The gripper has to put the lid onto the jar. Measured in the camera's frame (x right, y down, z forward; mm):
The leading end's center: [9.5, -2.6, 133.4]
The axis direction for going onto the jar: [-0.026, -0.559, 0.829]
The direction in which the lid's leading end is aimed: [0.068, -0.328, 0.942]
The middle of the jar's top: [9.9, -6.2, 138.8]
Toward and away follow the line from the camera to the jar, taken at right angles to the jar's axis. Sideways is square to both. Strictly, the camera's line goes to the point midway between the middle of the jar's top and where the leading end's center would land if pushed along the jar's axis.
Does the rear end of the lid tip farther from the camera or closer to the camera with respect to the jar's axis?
Closer

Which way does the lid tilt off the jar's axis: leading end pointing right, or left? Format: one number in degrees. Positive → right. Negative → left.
+3

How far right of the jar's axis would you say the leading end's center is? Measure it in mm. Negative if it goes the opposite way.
0
